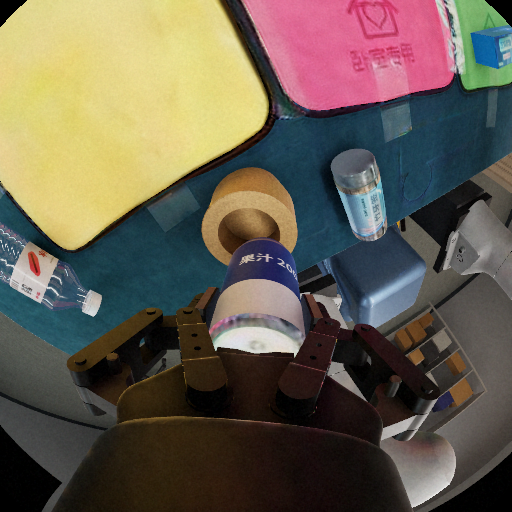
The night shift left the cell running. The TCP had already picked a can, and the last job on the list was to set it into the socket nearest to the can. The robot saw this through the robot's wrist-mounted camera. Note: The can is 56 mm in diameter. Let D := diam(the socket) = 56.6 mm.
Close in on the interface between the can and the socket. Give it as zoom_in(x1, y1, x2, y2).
zoom_in(160, 140, 450, 430)
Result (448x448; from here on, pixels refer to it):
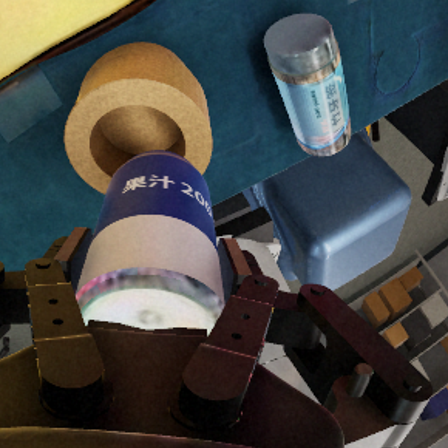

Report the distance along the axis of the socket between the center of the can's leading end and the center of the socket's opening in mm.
18.3 mm

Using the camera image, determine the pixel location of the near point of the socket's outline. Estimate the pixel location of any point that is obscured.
(140, 105)

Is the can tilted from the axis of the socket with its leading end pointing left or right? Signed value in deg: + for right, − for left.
1

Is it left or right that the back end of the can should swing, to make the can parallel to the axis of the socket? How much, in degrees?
Right, 1°

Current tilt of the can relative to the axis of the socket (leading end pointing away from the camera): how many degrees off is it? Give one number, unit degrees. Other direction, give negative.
10

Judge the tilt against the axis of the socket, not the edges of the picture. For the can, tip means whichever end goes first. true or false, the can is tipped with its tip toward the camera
false

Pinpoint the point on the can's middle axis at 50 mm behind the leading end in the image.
(154, 245)

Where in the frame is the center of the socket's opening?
(137, 148)

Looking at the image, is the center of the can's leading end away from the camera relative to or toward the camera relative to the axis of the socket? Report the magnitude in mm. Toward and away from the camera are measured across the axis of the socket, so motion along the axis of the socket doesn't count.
Away, 14.3 mm

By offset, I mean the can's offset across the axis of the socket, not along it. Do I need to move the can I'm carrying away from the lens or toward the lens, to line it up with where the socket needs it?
I need to move it toward the lens.

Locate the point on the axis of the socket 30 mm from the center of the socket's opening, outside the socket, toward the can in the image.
(132, 180)

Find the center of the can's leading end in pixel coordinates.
(158, 189)

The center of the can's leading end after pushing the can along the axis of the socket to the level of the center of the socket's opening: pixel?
(160, 169)

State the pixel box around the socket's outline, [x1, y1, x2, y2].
[89, 105, 185, 185]

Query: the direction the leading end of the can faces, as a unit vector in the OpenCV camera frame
[0.06, -0.48, 0.87]

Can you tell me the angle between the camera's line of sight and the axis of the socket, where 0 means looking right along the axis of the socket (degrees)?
35°
